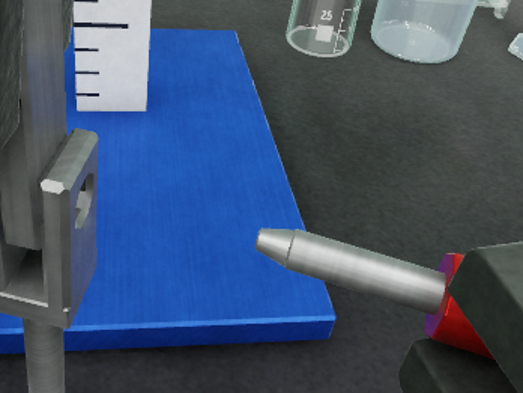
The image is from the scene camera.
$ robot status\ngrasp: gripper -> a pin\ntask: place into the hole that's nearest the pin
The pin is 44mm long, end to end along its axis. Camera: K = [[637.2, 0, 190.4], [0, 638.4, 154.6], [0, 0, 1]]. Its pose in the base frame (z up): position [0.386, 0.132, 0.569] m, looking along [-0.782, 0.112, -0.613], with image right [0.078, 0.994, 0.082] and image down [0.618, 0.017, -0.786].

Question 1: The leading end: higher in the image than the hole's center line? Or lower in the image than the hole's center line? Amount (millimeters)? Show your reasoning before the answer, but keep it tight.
Leading end at (256, 238), hole at (83, 200)
Gap along the axis ≈ 22.0 mm
Pushed straight in, it lands at (84, 197)
Its miss has a component of 2.4 px toward the top of the picture
Scale that way ≈ 8.04 px/mm
Offset = 2.4 / 8.04 = 0.3 mm
Final answer: 0.3 mm higher

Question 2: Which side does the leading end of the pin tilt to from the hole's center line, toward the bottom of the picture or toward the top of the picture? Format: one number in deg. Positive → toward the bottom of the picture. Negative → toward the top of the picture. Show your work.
Leading end at (256, 238)
20 mm back along its center line: (423, 289)
If it were straight, that would be at (422, 277)
The difference has a component of 11.6 px toward the bottom of the picture
At about 8.61 px/mm, that's 11.6 / 8.61 = 1.3 mm
Its back end leans asin(1.3 / 20) = 4° that way, so its leading end points toward the top of the picture
Final answer: -4

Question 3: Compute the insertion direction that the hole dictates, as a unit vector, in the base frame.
[-0.29, -0.96, 0.03]

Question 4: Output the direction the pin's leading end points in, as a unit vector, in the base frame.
[-0.39, -0.92, 0.02]

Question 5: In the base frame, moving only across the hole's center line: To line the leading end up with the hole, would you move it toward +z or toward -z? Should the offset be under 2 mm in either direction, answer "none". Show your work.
Move toward the bottom of the picture ≈ 0.3 mm, along [0.66, -0.22, -0.72]
Move away from the viewer ≈ -0.1 mm, along [-0.69, 0.19, -0.70]
z: 0.3 × -0.72 + -0.1 × -0.7 = -0.1 mm
Final answer: none

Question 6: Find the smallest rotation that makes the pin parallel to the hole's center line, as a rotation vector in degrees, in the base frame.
[-1, 0, 6]
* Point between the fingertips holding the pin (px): (489, 294)
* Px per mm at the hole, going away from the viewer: 2.0
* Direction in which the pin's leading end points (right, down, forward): [-0.94, -0.27, 0.19]
